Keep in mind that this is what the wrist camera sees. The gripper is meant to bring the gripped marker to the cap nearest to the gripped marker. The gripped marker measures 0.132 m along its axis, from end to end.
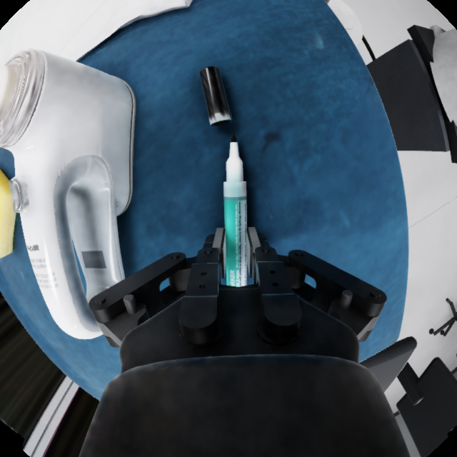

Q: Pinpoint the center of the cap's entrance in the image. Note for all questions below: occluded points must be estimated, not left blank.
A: (221, 123)

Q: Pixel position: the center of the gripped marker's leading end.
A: (233, 134)

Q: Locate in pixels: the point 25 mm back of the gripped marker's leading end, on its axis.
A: (234, 169)

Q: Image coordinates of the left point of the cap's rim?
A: (212, 125)

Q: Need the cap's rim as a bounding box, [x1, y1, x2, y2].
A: [212, 120, 230, 125]

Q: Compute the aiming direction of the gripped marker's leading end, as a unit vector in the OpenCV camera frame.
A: [-0.03, -0.97, -0.25]

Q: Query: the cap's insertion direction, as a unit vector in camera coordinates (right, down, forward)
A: [-0.21, -0.94, -0.28]

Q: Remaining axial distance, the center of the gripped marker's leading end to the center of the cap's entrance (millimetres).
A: 10.1 mm

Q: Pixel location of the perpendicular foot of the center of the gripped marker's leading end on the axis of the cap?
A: (224, 136)

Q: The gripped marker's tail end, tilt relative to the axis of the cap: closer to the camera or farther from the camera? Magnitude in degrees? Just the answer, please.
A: 3 degrees closer

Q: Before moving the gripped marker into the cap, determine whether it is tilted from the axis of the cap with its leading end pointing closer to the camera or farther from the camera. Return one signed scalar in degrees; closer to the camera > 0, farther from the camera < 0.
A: -3

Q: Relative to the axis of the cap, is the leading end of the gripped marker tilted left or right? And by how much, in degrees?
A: 11 degrees right

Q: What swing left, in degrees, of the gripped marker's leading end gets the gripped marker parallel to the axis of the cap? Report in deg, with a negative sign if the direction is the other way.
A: 11

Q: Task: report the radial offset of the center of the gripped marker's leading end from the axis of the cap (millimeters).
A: 6.5
